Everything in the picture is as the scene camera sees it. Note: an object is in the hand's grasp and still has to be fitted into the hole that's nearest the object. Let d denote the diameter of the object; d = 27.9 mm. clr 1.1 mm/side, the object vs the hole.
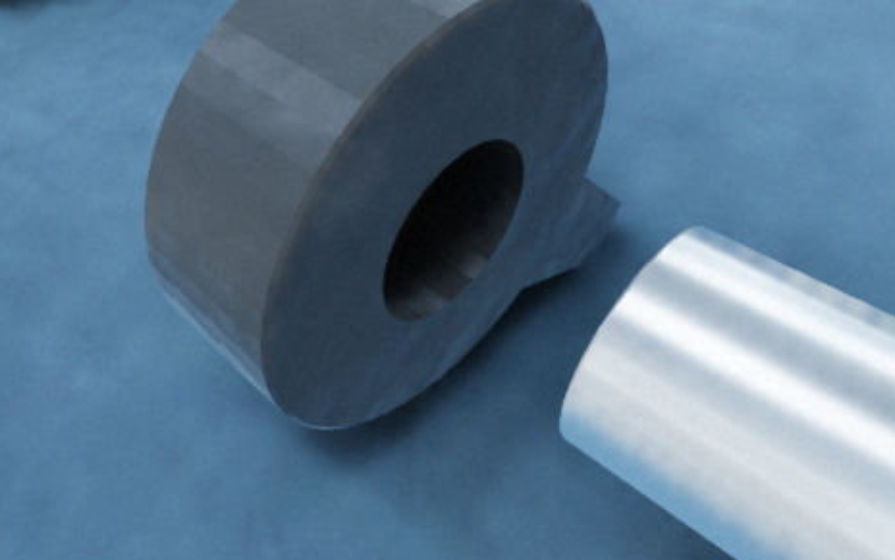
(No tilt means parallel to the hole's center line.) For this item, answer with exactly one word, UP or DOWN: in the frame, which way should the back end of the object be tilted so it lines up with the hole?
DOWN
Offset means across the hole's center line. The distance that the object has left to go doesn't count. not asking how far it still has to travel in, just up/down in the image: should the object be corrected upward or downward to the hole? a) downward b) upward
a
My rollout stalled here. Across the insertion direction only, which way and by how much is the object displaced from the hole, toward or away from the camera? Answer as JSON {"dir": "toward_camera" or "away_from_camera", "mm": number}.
{"dir": "toward_camera", "mm": 10.9}
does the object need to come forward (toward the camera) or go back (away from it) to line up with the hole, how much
back, 10.9 mm
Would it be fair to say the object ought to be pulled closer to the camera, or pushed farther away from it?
pushed
